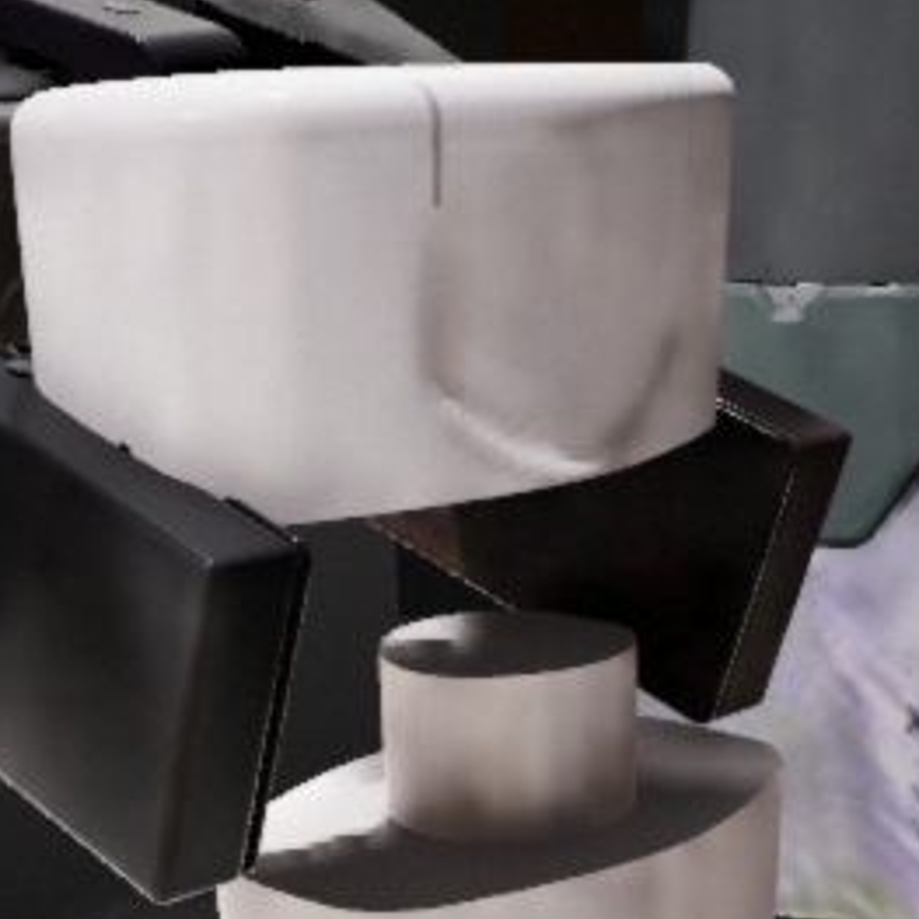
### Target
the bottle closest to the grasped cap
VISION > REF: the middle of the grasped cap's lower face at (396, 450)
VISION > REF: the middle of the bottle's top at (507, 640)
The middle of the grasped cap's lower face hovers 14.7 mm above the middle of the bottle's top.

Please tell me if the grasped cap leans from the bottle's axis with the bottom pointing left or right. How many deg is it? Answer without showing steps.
2° left
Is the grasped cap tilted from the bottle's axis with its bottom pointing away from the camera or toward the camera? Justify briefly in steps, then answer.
If it were straight, the grasped cap would be seen about 81° from end-on
It's seen about 79° from end-on
Its top leans 81 - 79 = 2° toward the camera, so its bottom points away from the camera
Answer: away
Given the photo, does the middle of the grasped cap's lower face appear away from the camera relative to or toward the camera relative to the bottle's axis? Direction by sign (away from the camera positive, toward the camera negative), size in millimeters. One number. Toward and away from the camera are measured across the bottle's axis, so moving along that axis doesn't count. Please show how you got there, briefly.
Bottom at (396, 450), bottle at (507, 640)
Gap along the axis ≈ 14.7 mm
Pushed straight on, it lands at (406, 680)
Its miss has a component of 36.2 px toward the camera
Scale that way ≈ 3.76 px/mm
Offset = 36.2 / 3.76 = 9.6 mm
Answer: -9.6
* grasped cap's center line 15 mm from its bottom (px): (392, 192)
